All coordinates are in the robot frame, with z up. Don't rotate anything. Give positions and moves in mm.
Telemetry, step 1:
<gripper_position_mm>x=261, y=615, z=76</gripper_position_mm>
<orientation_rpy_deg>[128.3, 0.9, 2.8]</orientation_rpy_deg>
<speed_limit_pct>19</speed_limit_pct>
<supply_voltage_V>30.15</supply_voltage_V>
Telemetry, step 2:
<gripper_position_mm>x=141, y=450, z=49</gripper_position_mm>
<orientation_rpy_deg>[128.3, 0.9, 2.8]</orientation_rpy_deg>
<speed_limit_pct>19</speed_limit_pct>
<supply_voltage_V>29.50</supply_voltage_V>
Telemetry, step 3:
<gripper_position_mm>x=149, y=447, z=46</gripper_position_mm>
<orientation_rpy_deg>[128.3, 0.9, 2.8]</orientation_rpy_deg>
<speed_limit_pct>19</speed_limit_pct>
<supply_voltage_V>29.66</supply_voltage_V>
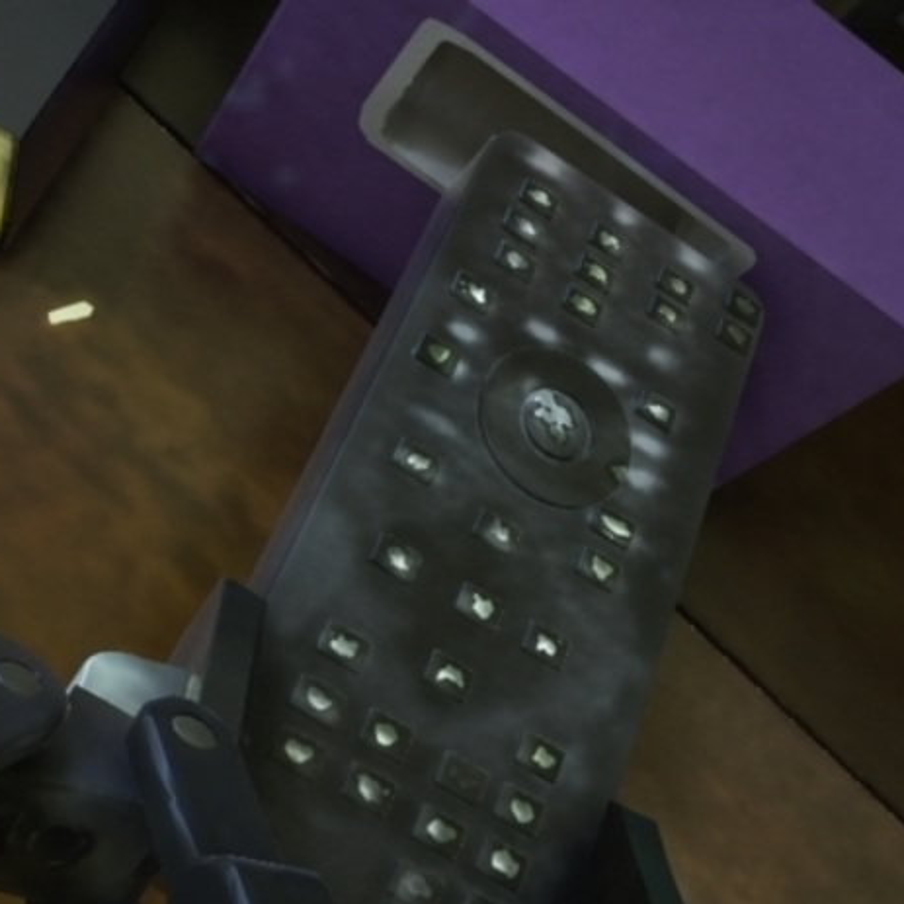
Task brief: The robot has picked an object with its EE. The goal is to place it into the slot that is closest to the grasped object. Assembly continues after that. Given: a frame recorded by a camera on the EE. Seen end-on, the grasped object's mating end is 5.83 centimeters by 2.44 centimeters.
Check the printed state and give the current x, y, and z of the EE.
x=149, y=447, z=46

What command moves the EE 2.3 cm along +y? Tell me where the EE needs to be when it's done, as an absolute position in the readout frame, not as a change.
x=149, y=470, z=46
